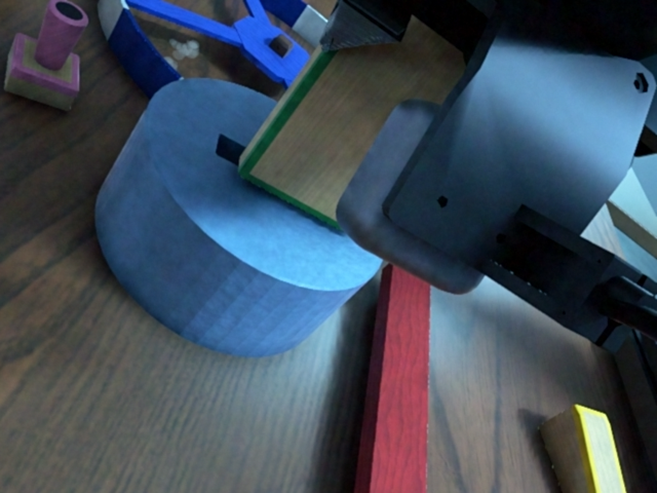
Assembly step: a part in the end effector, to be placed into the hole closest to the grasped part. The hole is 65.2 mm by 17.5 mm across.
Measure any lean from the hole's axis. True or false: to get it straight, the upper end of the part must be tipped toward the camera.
True
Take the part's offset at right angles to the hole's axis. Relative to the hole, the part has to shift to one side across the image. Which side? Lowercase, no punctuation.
left
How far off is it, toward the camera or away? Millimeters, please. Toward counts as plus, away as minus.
+9.1 mm
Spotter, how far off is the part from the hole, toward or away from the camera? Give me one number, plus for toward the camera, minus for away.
+9.1 mm
